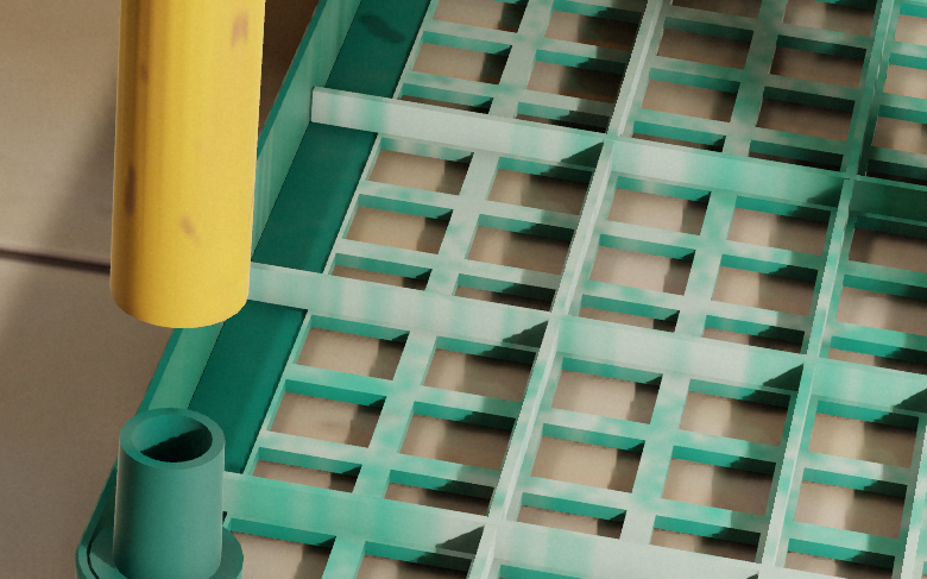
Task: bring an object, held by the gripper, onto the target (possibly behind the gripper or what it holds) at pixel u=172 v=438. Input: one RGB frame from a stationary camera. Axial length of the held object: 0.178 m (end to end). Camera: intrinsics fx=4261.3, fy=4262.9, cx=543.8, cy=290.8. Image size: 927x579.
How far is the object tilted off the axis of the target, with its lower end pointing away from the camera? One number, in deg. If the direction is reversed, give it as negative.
-1
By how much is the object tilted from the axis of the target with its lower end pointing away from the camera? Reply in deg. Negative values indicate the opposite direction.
-1
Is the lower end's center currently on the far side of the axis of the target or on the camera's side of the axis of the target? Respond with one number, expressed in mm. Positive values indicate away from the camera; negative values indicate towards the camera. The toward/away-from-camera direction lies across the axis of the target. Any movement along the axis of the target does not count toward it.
-10.6
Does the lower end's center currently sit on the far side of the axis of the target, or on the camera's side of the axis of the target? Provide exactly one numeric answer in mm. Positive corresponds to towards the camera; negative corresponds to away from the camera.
10.6
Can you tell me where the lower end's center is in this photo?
(179, 289)
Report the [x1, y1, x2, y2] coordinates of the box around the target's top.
[119, 407, 224, 469]
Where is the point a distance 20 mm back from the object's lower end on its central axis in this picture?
(184, 169)
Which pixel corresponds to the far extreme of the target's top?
(173, 407)
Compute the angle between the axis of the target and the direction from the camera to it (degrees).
54
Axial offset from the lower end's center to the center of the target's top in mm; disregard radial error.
33.7 mm
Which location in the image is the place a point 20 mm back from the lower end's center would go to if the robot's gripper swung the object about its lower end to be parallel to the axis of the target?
(184, 170)
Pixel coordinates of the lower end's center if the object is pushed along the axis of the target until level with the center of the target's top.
(170, 481)
